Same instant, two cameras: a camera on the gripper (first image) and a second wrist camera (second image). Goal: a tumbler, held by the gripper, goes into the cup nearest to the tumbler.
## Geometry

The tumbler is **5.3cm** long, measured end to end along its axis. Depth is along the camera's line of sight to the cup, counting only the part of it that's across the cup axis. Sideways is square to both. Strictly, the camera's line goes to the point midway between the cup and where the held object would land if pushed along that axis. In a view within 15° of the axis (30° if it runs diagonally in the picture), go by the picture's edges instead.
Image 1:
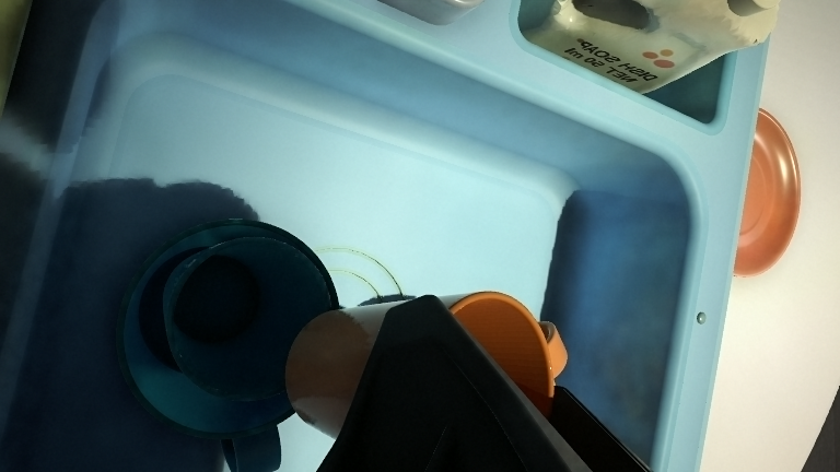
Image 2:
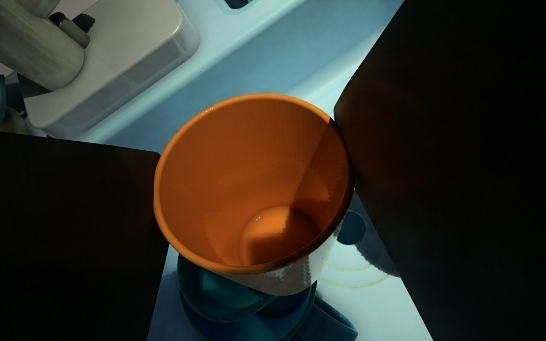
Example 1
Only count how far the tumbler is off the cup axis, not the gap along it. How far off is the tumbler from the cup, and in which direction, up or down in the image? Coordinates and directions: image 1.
1 mm down
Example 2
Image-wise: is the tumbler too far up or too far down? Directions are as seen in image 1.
Too far down
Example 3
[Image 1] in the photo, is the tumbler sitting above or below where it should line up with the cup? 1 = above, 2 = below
2
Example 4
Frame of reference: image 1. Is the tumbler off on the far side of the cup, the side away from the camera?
Yes
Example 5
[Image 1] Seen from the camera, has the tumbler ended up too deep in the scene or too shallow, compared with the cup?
Too deep
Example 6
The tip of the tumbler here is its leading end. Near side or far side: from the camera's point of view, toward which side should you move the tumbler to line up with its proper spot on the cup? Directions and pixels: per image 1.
Near side
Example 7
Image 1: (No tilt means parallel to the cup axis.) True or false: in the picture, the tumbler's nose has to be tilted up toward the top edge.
True
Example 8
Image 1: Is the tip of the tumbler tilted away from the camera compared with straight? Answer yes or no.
no
